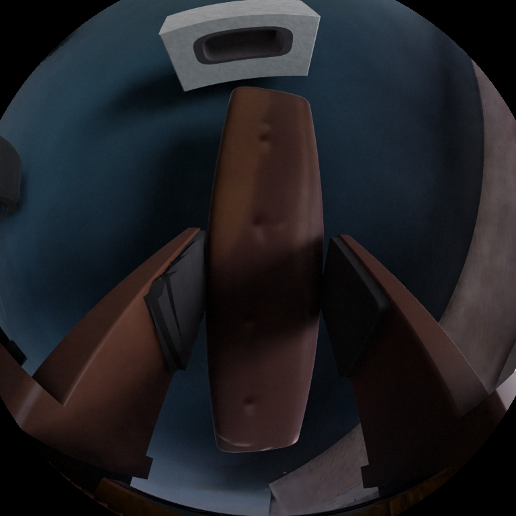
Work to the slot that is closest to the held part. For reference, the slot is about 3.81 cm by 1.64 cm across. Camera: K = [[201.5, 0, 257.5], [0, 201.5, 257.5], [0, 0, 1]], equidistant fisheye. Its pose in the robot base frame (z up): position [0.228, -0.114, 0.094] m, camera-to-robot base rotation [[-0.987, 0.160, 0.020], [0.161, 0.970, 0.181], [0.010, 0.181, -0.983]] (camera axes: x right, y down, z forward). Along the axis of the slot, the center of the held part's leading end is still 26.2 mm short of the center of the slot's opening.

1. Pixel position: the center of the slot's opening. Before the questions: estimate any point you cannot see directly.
x=243, y=44
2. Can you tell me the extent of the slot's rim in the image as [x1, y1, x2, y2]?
[202, 29, 284, 60]
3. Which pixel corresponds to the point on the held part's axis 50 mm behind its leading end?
x=267, y=193
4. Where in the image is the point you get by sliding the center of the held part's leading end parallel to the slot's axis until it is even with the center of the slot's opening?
x=260, y=68
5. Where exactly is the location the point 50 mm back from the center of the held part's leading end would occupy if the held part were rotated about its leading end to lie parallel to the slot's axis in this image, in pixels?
x=295, y=191
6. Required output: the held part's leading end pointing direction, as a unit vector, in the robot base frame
[-0.20, -0.96, -0.19]
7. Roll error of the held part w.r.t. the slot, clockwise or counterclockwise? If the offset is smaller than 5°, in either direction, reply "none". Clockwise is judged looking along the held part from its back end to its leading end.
clockwise
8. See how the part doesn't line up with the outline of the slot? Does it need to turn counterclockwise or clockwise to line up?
counterclockwise
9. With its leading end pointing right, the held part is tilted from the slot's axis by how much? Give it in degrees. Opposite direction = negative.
+11
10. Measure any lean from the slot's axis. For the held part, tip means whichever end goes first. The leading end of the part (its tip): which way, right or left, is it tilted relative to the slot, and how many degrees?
Right, 11°
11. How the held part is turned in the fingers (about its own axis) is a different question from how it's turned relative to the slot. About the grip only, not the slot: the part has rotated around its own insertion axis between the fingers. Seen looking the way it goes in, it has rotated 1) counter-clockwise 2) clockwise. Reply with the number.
2
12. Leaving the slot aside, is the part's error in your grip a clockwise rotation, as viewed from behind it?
Yes
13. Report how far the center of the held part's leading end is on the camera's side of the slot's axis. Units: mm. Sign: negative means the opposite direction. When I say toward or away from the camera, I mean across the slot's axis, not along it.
-18.2
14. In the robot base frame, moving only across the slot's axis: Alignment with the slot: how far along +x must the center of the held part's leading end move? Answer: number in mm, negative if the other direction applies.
+7.5
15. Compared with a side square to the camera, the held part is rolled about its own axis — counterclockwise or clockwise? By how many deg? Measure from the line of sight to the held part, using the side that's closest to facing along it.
clockwise, 13°
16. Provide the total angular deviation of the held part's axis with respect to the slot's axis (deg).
12°
